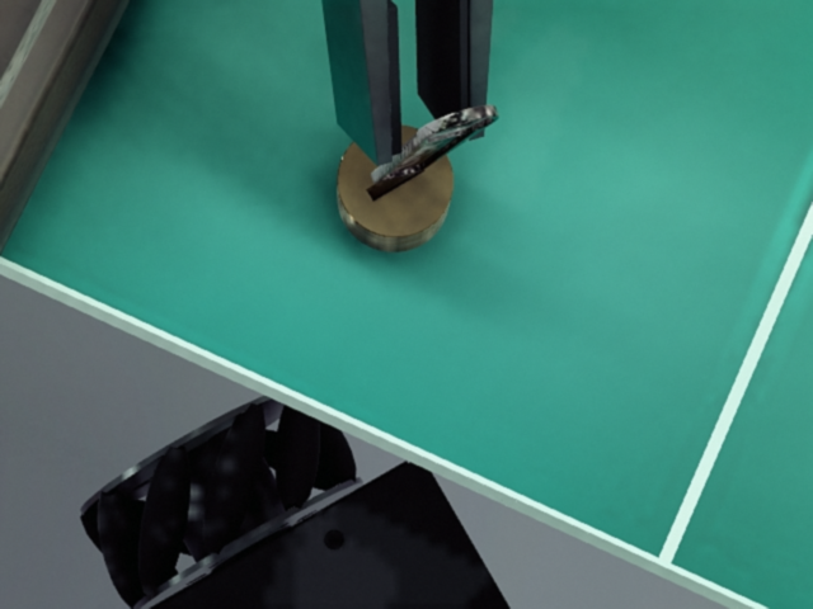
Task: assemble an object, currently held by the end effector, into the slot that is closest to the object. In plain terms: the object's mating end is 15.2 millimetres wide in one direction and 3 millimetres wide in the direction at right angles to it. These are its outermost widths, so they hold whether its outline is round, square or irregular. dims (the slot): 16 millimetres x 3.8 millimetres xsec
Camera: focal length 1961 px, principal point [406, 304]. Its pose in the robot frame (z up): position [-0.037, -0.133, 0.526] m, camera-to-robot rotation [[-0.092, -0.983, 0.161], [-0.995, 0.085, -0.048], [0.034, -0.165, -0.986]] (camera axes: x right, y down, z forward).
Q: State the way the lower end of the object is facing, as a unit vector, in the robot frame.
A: [0.00, 0.29, -0.96]

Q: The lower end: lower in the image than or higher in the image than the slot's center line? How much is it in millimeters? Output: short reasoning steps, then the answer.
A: Lower end at [397, 171], slot at [395, 180]
Gap along the axis ≈ 8.1 mm
Pushed straight in, it lands at [396, 178]
Its miss has a component of 1.5 px up in the image
Scale that way ≈ 3.69 px/mm
Offset = 1.5 / 3.69 = 0.4 mm
Answer: higher, 0.4 mm

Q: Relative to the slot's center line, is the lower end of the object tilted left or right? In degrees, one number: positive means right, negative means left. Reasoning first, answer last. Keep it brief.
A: Lower end at [397, 171]
50 mm back along its center line: [463, 120]
If it were straight, that would be at [403, 122]
The difference has a component of 60.3 px right
At about 4.23 px/mm, that's 60.3 / 4.23 = 14.3 mm
Its rear end leans asin(14.3 / 50) = 17° that way, so its lower end points left
Answer: -17

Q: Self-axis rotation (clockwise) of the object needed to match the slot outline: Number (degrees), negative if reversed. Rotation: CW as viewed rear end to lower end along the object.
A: -13

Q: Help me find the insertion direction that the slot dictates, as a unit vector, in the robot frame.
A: [0.00, 0.00, -1.00]

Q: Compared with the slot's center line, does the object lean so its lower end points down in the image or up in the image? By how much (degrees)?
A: down, 1°
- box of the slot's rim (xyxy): [365, 159, 424, 201]
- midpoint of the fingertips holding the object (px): [409, 126]
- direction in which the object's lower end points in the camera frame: [-0.32, 0.18, 0.93]
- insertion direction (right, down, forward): [-0.03, 0.16, 0.99]
